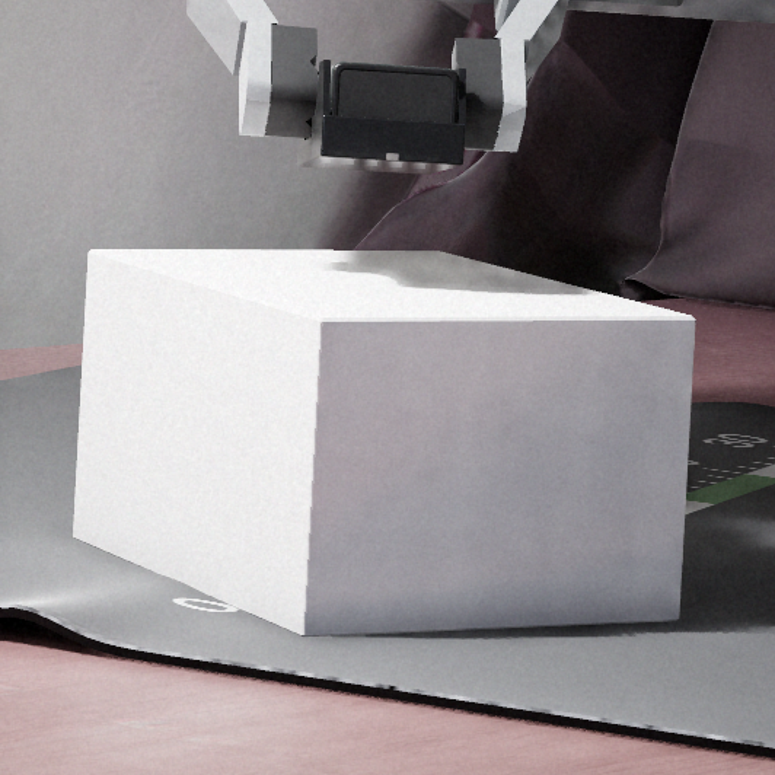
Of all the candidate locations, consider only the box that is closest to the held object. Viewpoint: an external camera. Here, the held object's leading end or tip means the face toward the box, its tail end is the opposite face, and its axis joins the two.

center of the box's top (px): (384, 281)
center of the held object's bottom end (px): (377, 166)
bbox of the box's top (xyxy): [85, 247, 699, 317]
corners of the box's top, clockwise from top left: (85, 247), (440, 250), (699, 317), (319, 317)
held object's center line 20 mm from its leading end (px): (383, 69)
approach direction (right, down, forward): [-0.07, 0.99, 0.13]
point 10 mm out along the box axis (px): (387, 233)
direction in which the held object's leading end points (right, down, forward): [-0.05, 1.00, 0.00]
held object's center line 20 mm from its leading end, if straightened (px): (383, 69)
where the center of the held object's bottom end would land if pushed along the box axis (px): (370, 274)
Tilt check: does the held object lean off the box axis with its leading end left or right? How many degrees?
right, 1°
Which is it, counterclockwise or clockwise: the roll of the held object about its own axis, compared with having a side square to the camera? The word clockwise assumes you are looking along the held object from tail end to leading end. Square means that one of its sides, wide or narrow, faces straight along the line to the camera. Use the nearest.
counterclockwise
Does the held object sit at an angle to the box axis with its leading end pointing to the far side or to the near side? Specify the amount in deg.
near side, 8°
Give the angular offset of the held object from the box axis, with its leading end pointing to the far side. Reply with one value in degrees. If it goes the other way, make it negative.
-8
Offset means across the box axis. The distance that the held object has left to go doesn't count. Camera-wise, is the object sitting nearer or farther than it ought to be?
farther
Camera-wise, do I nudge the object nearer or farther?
nearer
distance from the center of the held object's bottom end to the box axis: 1.1 cm
